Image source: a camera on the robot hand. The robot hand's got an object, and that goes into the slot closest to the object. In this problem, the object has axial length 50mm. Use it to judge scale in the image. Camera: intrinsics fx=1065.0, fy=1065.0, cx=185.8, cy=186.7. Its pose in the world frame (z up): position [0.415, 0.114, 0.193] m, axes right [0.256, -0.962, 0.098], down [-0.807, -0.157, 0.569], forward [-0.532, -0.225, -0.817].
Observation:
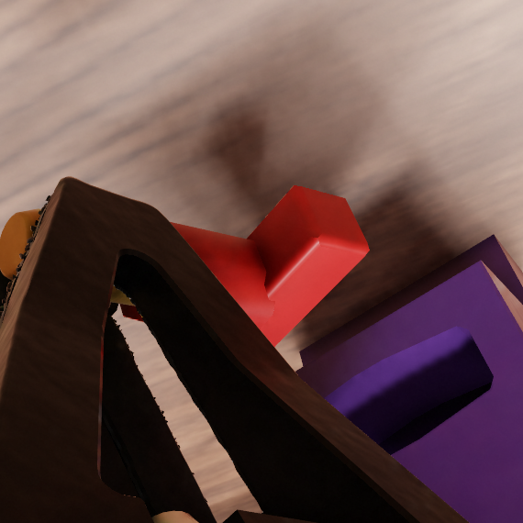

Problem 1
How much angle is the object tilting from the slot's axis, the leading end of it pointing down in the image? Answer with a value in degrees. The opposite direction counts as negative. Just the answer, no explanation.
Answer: -6
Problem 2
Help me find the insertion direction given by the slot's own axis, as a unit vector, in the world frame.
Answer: [-0.58, -0.75, -0.31]
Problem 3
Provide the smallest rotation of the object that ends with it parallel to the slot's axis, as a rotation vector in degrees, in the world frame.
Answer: [5, 5, -21]
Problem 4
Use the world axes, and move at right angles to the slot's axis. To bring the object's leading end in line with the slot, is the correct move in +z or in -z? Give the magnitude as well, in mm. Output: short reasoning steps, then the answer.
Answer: Move right ≈ 0.8 mm, along [0.68, -0.66, 0.32]
Move down in the image ≈ 9.2 mm, along [-0.44, -0.03, 0.90]
z: 0.8 × 0.32 + 9.2 × 0.9 = 8.5 mm
Answer: +z, 8.5 mm
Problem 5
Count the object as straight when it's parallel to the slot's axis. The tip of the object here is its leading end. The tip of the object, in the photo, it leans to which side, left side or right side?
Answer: right
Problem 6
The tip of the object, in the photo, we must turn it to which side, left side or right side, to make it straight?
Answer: left
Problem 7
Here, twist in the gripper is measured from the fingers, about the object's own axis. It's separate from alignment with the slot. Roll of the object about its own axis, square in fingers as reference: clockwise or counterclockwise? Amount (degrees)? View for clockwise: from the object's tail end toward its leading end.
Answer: 0°
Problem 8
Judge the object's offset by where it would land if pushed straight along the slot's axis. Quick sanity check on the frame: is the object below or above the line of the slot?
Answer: Above
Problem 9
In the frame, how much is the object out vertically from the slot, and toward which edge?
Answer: 9.2 mm, toward the top edge
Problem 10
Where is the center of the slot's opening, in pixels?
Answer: (385, 406)
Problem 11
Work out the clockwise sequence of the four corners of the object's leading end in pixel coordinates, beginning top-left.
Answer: (348, 193), (378, 251), (235, 393), (215, 335)
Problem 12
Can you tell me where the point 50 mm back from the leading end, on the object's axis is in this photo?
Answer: (14, 244)
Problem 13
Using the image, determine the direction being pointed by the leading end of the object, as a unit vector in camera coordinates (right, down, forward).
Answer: [0.80, 0.20, 0.56]
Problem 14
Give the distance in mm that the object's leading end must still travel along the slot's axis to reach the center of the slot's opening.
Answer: 34.1 mm
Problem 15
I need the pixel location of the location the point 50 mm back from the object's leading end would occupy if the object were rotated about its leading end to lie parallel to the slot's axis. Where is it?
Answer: (106, 164)
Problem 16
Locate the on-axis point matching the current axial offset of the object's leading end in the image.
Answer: (297, 349)
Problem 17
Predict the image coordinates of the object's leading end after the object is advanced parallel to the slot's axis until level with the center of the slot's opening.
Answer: (376, 359)
